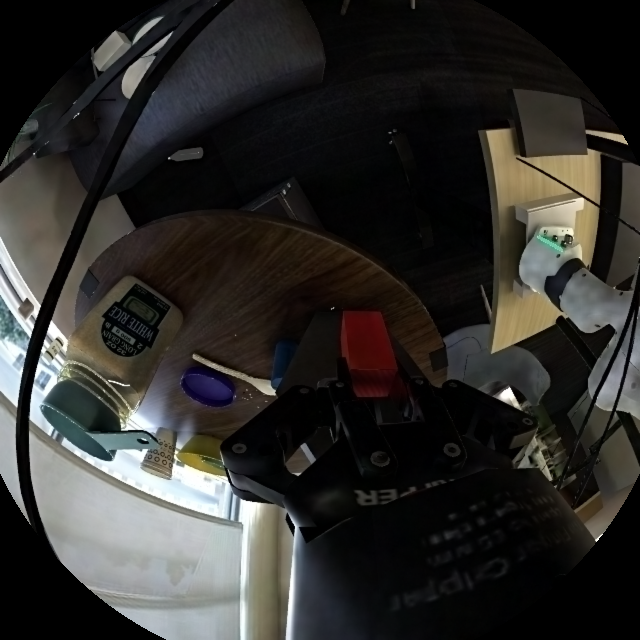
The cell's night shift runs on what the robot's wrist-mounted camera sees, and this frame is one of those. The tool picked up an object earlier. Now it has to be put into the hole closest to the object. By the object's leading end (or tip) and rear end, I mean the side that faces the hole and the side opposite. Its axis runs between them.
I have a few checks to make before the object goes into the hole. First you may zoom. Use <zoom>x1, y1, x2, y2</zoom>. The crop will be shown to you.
<zoom>310, 320, 450, 460</zoom>
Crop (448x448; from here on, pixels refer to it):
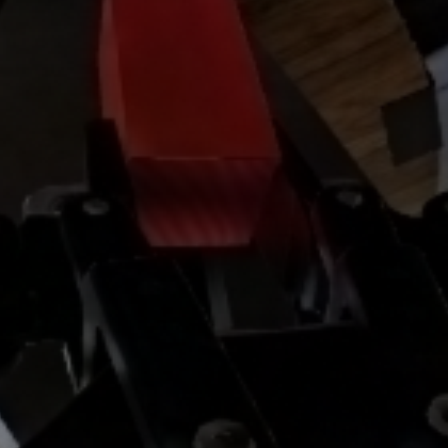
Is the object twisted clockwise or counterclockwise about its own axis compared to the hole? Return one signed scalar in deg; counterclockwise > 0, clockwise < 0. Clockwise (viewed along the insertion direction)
-1
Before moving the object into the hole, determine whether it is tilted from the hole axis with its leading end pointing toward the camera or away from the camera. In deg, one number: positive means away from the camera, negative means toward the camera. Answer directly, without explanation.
-2
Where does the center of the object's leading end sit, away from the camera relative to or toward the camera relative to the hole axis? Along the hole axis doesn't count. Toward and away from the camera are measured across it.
Away
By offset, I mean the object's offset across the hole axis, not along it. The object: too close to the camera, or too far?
Too far
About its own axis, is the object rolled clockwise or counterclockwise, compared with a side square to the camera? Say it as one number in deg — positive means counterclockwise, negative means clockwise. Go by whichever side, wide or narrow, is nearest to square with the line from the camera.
15
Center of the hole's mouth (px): [152, 226]
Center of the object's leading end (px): [166, 144]
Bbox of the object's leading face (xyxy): [97, 59, 249, 248]
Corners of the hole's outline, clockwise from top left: [83, 138], [194, 134], [232, 328], [99, 336]
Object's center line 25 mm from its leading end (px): [182, 65]
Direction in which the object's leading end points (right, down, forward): [-0.02, 0.79, 0.61]
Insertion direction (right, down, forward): [0.01, 0.78, 0.63]
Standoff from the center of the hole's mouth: 26.6 mm
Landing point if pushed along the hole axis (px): [154, 209]
